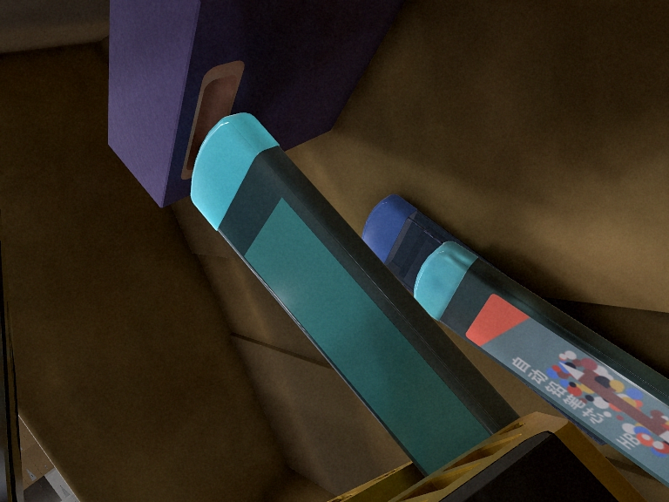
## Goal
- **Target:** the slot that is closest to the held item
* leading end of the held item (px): (208, 147)
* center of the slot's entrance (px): (209, 126)
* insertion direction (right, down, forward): [-0.65, -0.75, 0.12]
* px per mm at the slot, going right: 4.0
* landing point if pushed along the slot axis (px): (195, 132)
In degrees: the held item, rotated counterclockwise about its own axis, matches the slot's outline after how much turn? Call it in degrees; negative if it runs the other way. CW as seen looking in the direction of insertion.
7
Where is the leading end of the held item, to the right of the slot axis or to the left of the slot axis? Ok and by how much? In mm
3.7 mm left
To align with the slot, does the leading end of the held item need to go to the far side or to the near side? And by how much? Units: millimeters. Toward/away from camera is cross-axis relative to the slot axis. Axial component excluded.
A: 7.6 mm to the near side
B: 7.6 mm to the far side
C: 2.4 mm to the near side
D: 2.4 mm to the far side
D
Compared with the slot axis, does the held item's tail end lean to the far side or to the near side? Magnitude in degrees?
0°
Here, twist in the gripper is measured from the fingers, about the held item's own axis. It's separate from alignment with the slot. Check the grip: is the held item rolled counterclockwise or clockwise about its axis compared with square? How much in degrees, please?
0°
